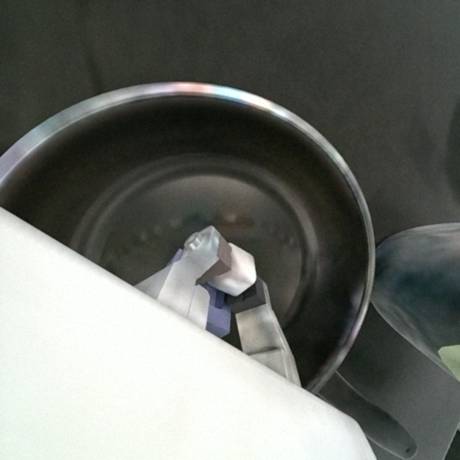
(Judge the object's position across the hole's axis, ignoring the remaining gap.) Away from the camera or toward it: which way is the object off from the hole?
toward
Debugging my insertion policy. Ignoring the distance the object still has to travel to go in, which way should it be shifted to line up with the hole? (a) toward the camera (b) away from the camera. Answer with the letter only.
b
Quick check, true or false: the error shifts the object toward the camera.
True
